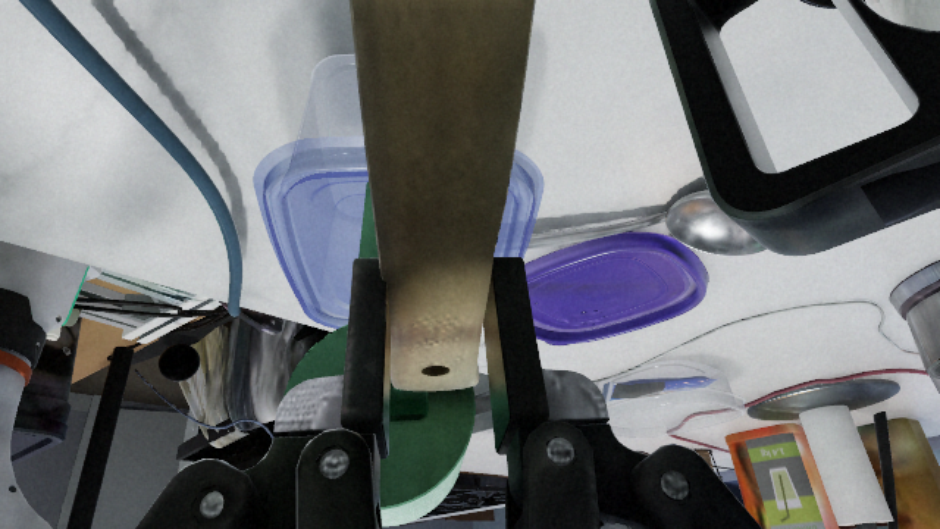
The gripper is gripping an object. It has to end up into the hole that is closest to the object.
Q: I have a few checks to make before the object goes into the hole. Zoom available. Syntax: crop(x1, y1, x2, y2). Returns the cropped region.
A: crop(260, 160, 610, 510)
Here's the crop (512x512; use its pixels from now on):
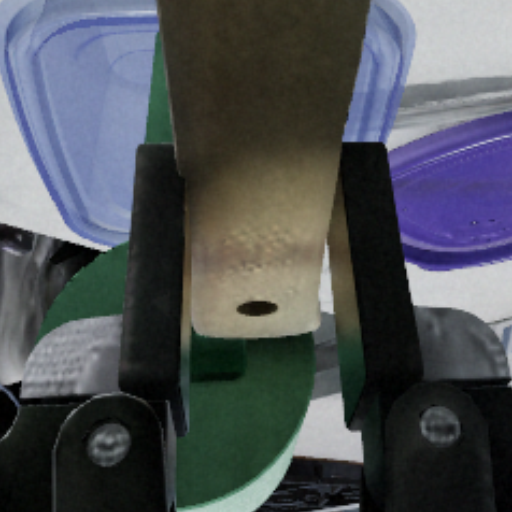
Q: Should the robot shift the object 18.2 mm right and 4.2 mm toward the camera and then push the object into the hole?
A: Not yet. That move goes the wrong way. Tilt the object's rear end 3° toward the camera, pivoting on its leading end. Move the object 18.2 mm left and 4.2 mm toward the camera. Then slide it straight in.
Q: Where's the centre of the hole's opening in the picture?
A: [175, 358]
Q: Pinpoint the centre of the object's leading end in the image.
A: [257, 325]
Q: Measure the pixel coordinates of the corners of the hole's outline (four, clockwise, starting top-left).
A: [104, 337], [245, 330], [247, 379], [101, 387]
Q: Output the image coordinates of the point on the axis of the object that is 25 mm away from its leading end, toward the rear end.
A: [259, 279]
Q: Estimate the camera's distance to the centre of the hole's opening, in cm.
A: 18.2 cm
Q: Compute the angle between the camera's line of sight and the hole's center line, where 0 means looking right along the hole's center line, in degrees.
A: 16
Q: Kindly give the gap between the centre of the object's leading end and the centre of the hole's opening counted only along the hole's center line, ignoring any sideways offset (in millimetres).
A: 2.6
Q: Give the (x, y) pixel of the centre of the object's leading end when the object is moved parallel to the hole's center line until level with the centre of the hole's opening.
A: [257, 329]
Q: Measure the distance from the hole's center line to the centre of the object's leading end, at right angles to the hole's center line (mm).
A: 18.7
